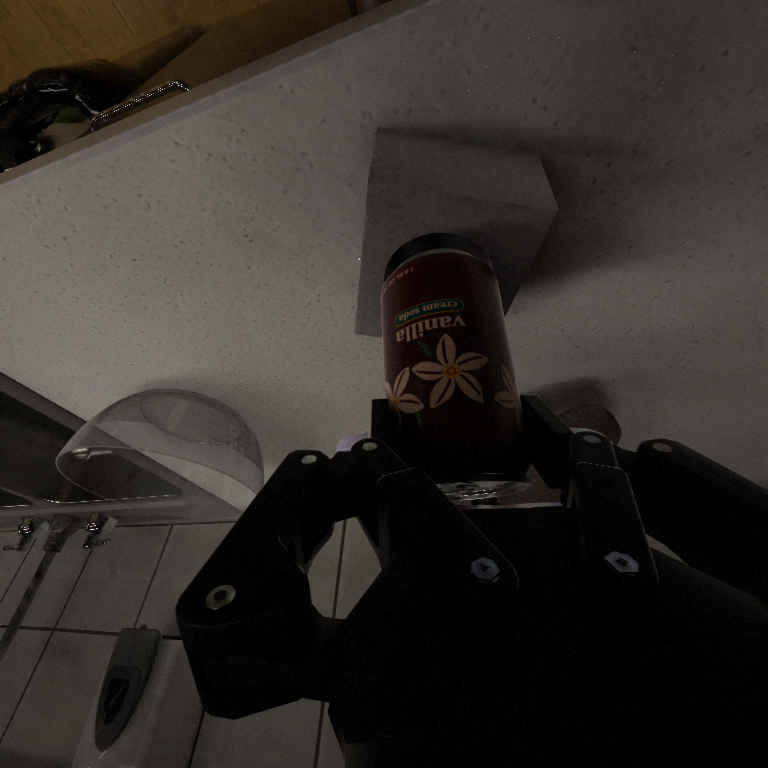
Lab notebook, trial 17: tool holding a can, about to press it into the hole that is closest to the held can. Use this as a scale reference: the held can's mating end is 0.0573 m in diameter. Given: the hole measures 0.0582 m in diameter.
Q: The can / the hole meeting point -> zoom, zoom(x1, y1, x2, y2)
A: zoom(200, 120, 670, 590)
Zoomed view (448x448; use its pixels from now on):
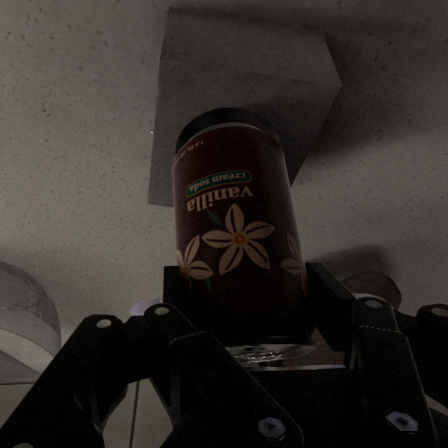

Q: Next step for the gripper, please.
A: Tilt the can's back end 4 degrees left and 13 degrees toward the camera, pivoting on its leading end. Shift the can 1 mm right and 10 mm away from the camera. Then push it straight in.
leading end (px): (225, 152)
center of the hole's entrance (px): (226, 153)
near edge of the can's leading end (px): (225, 121)
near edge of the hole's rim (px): (225, 107)
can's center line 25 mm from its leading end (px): (230, 193)
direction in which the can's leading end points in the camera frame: [-0.04, -0.91, 0.40]
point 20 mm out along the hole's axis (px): (227, 177)
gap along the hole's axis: 11 mm
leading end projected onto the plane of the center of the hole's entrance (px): (225, 139)
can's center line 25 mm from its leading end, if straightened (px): (226, 185)
